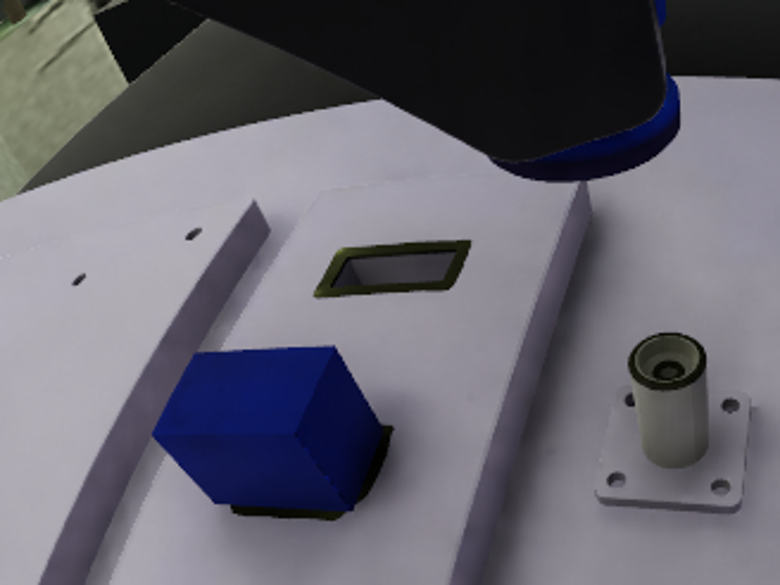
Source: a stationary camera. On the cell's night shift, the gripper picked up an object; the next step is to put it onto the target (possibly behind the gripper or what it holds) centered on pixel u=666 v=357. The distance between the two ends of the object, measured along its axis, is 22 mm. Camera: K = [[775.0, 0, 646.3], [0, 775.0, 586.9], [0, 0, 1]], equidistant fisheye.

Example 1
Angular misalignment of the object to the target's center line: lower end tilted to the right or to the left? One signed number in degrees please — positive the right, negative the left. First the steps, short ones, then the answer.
Lower end at x=581, y=132
10 mm back along its center line: x=562, y=10
If it were straight, that would be at x=560, y=10
The difference has a component of 1.5 px to the right
At about 15.53 px/mm, that's 1.5 / 15.53 = 0.1 mm
Its upper end leans asin(0.1 / 10) = 1° that way, so its lower end points to the left
So: -1

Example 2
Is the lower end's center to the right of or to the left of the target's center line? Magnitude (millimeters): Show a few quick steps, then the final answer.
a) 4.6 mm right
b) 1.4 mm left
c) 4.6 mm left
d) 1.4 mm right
Lower end at x=581, y=132, target at x=666, y=357
Gap along the axis ≈ 31.8 mm
Pushed straight on, it lands at x=628, y=404
Its miss has a component of 44.4 px to the left
Scale that way ≈ 9.61 px/mm
Offset = 44.4 / 9.61 = 4.6 mm
So: c

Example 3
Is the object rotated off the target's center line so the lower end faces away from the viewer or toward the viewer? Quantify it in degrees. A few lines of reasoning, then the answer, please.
Lower end at x=581, y=132
10 mm back along its center line: x=562, y=10
If it were straight, that would be at x=560, y=10
The difference has a component of 0.5 px toward the viewer
At about 4.9 px/mm, that's 0.5 / 4.9 = 0.1 mm
Its upper end leans asin(0.1 / 10) = 1° that way, so its lower end points away from the viewer
So: away, 1°

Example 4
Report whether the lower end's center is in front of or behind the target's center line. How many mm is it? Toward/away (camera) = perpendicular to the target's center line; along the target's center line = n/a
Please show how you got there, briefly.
Lower end at x=581, y=132, target at x=666, y=357
Gap along the axis ≈ 31.8 mm
Pushed straight on, it lands at x=628, y=404
Its miss has a component of 41.0 px toward the viewer
Scale that way ≈ 7.08 px/mm
Offset = 41.0 / 7.08 = 5.8 mm
So: in front, 5.8 mm
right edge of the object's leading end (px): x=682, y=120
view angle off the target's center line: 43°
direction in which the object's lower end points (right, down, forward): [0.08, 0.43, 0.90]
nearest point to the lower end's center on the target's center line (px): x=638, y=90
